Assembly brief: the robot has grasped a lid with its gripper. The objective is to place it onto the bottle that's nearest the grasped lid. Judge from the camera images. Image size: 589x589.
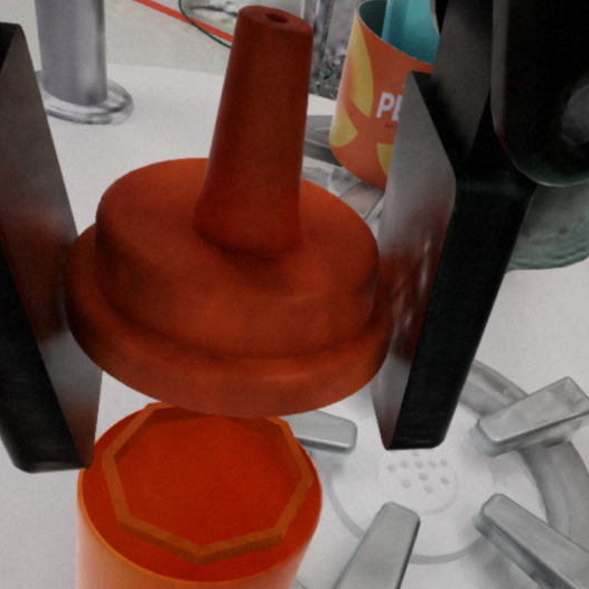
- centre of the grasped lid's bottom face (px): [240, 313]
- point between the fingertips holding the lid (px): [247, 404]
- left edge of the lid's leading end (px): [70, 292]
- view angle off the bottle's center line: 36°
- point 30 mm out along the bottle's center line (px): [233, 311]
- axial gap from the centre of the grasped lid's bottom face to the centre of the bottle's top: 30 mm
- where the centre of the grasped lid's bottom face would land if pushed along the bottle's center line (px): [218, 465]
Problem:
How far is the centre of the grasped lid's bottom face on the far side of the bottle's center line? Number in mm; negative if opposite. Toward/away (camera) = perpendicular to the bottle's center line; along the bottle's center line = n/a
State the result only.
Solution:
0
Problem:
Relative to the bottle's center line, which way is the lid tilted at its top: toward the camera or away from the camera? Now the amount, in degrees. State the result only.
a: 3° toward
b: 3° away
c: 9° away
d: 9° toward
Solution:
b
